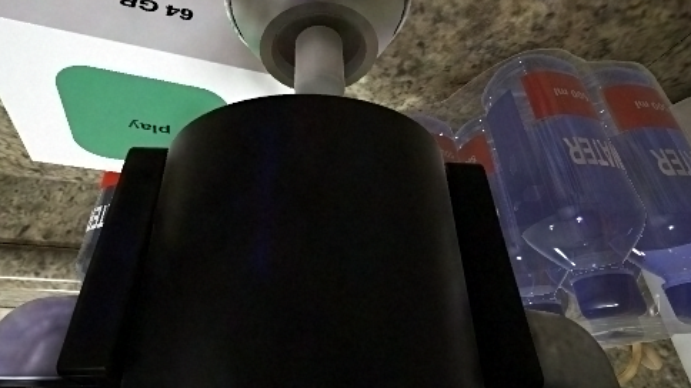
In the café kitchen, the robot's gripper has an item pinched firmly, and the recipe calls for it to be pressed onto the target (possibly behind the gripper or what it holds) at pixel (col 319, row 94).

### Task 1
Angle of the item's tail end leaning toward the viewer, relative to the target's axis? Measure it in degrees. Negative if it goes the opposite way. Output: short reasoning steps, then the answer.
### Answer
Leading end at (305, 176)
30 mm back along its center line: (304, 345)
If it were straight, that would be at (305, 343)
The difference has a component of 1.5 px away from the viewer
At about 0.96 px/mm, that's 1.5 / 0.96 = 1.6 mm
Its tail end leans asin(1.6 / 30) = 3° that way, so its leading end points toward the viewer
=> -3

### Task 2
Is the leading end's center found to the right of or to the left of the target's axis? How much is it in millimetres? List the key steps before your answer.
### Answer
Leading end at (305, 176), target at (319, 94)
Gap along the axis ≈ 24.4 mm
Pushed straight on, it lands at (305, 83)
Its miss has a component of 14.1 px to the left
Scale that way ≈ 4.33 px/mm
Offset = 14.1 / 4.33 = 3.3 mm
=> 3.3 mm left

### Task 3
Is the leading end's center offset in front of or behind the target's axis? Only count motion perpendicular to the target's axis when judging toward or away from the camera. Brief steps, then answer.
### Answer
Leading end at (305, 176), target at (319, 94)
Gap along the axis ≈ 24.4 mm
Pushed straight on, it lands at (305, 83)
Its miss has a component of 11.5 px toward the viewer
Scale that way ≈ 2.96 px/mm
Offset = 11.5 / 2.96 = 3.9 mm
=> in front

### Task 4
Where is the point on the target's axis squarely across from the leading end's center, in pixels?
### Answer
(322, 186)
